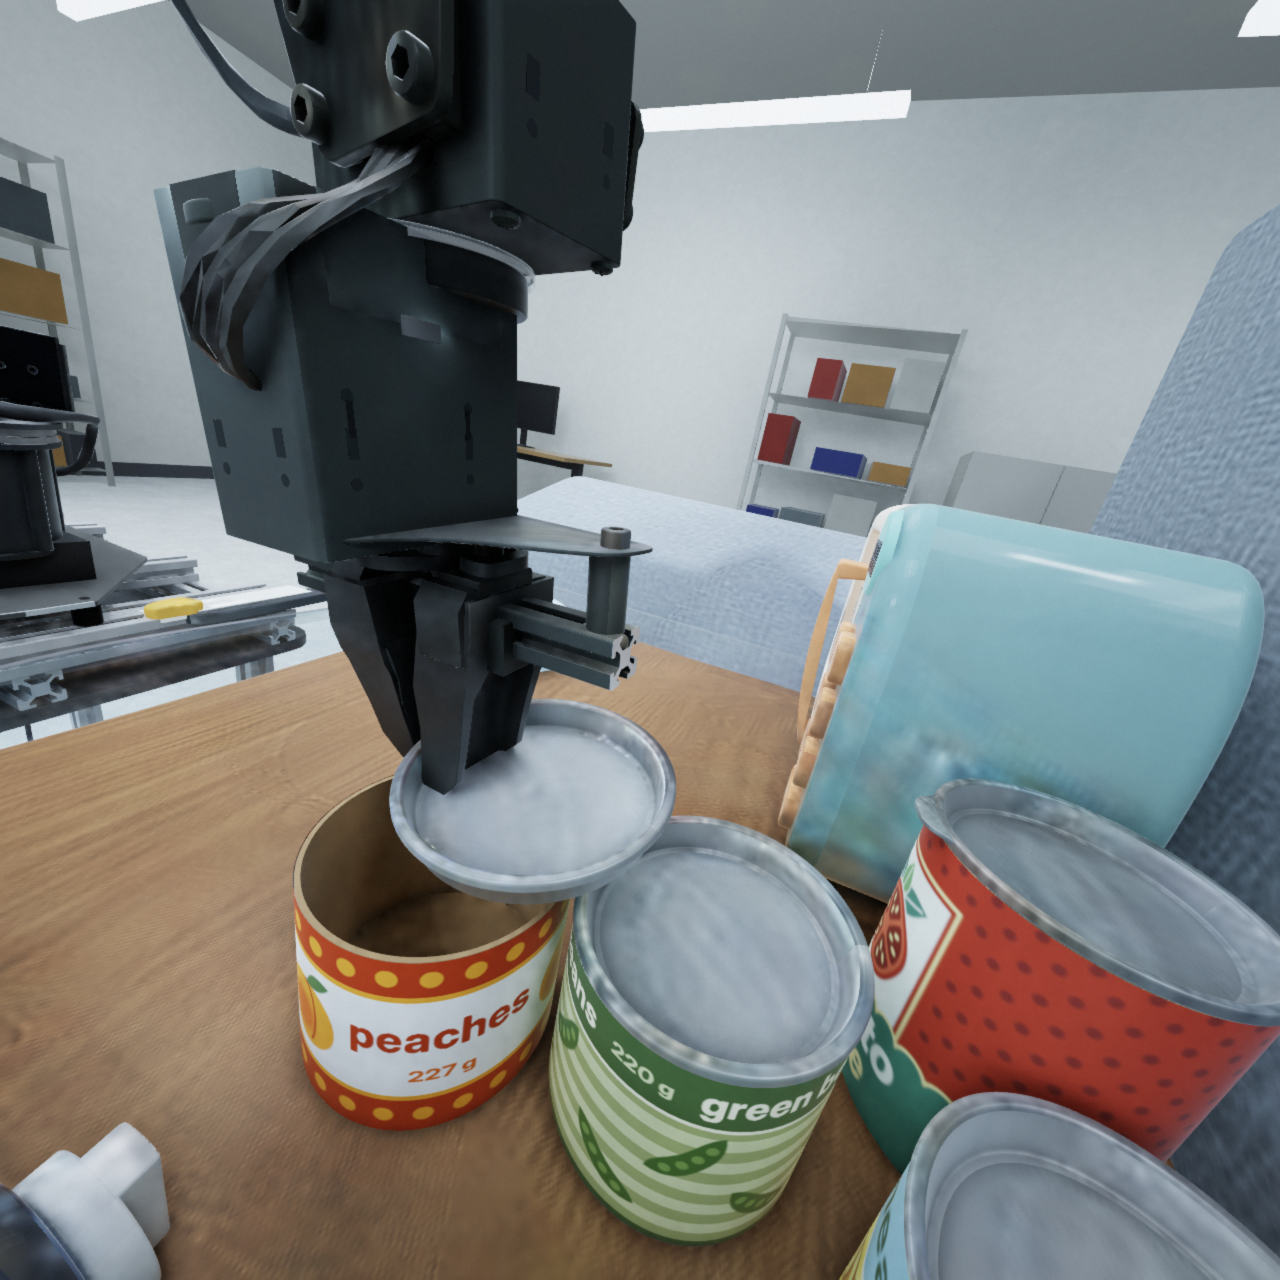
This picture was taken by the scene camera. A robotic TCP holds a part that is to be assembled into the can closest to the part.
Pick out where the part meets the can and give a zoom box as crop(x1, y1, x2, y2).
crop(40, 550, 760, 1270)
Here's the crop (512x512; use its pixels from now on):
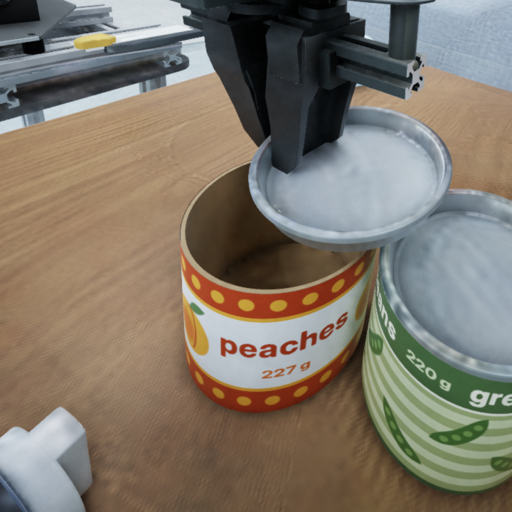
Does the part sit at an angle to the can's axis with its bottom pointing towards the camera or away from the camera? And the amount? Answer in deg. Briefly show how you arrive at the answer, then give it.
If it were straight, the part would be seen about 52° from end-on
It's seen about 48° from end-on
Its tail end leans 52 - 48 = 4° towards the camera, so its bottom points away from the camera
Answer: Away, 4°
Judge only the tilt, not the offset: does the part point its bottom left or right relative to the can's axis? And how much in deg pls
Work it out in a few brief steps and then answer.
Bottom at (355, 177)
10 mm back along its center line: (356, 154)
If it were straight, that would be at (358, 153)
The difference has a component of 2.8 px left
At about 2.96 px/mm, that's 2.8 / 2.96 = 0.9 mm
Its tail end leans asin(0.9 / 10) = 5° that way, so its bottom points right
Answer: Right, 5°
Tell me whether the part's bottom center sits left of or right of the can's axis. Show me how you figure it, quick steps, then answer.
Bottom at (355, 177), can at (291, 207)
Gap along the axis ≈ 14.9 mm
Pushed straight in, it lands at (350, 210)
Its miss has a component of 60.2 px right
Scale that way ≈ 2.87 px/mm
Offset = 60.2 / 2.87 = 21.0 mm
Answer: Right
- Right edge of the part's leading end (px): (439, 173)
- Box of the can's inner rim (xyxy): [185, 155, 378, 289]
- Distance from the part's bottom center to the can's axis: 21.0 mm
